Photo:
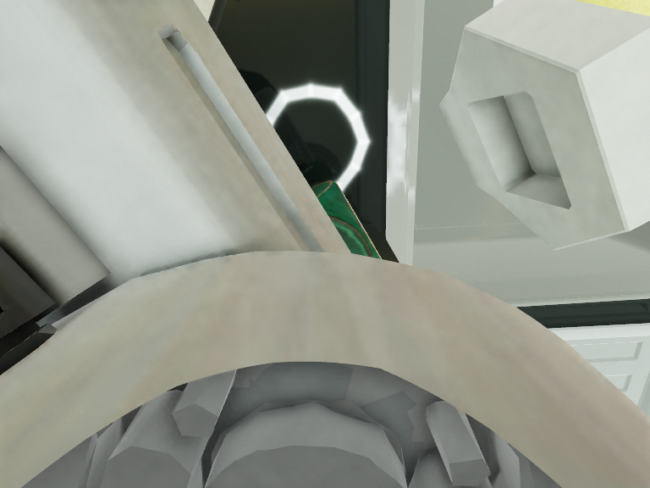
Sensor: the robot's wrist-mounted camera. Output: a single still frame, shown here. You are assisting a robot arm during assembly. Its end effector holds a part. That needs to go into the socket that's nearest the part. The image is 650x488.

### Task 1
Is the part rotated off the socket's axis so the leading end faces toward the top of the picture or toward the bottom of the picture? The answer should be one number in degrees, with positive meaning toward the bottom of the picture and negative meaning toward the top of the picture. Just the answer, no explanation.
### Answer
0
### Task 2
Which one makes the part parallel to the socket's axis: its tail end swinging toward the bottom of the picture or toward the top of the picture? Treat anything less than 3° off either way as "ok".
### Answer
ok
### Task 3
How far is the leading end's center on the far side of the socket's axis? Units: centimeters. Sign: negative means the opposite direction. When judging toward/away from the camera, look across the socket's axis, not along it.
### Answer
-0.60
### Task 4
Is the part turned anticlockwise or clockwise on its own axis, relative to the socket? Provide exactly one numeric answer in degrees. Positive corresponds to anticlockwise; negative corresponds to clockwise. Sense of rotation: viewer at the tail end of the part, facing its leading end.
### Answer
+1
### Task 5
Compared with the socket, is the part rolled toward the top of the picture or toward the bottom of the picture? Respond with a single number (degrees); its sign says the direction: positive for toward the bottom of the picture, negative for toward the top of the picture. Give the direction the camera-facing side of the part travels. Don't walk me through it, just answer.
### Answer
-1
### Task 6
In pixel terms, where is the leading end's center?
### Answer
x=361, y=224
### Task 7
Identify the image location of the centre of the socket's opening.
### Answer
x=513, y=151
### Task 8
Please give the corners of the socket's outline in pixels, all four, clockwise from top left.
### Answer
x=465, y=103, x=529, y=89, x=573, y=211, x=502, y=190
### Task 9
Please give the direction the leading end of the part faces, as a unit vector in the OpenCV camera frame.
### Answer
[0.85, -0.50, -0.13]
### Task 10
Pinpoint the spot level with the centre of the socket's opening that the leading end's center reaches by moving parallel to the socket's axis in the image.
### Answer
x=512, y=135
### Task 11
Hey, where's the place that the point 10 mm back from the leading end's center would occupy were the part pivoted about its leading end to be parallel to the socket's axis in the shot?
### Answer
x=343, y=235
